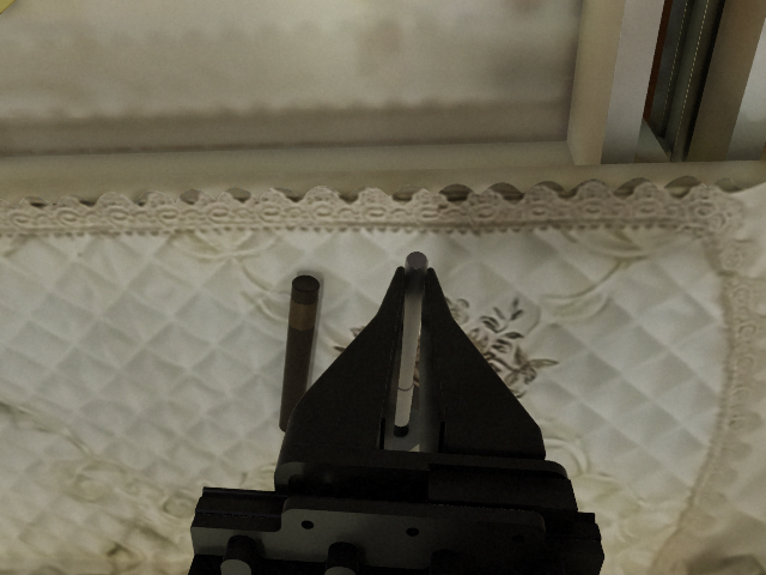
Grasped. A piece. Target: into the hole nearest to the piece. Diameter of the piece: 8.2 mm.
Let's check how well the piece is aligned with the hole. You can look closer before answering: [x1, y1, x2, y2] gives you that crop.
[340, 360, 460, 480]
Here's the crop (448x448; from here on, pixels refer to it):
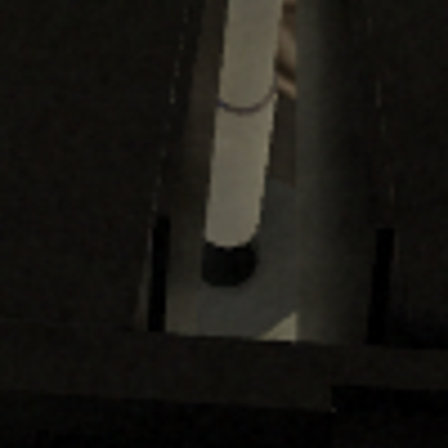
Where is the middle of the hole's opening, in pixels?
[224, 251]
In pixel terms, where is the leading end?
[227, 217]
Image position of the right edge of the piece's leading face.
[258, 217]
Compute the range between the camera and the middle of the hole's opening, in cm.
35.2 cm
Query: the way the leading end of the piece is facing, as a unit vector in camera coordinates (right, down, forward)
[-0.01, 0.49, 0.87]
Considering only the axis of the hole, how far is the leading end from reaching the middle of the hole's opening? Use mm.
Hard to tell from nearly end-on: roughly 0 to 34 mm. A side view would settle it.
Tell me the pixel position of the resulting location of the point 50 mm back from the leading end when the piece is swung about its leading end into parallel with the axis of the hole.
[233, 124]
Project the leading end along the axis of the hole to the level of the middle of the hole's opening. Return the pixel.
[225, 249]
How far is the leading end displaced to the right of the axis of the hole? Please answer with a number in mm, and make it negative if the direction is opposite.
0.2
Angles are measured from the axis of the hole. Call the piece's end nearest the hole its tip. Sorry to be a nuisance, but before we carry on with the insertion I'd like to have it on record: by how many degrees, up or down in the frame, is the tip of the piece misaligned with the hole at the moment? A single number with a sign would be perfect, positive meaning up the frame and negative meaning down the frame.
-6°
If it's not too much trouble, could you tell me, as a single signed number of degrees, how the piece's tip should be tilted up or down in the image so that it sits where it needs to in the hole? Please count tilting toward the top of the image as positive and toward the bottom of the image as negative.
+6°
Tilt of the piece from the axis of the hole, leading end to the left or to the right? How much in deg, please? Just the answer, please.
Left, 1°
